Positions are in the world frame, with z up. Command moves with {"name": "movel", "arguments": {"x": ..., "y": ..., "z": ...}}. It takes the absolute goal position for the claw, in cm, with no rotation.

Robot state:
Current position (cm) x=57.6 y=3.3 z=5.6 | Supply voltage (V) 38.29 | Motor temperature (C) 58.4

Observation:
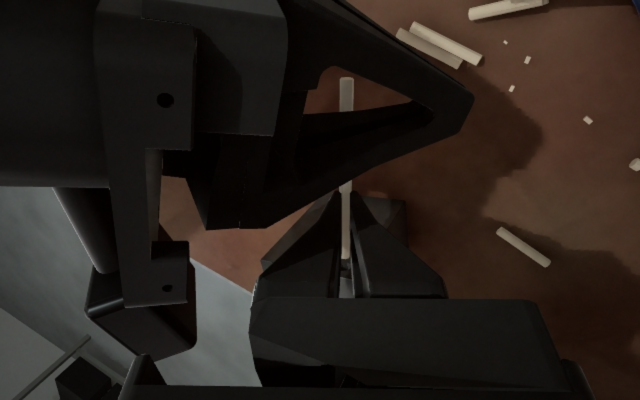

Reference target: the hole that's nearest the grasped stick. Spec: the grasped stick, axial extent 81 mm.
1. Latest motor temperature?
58.4 C
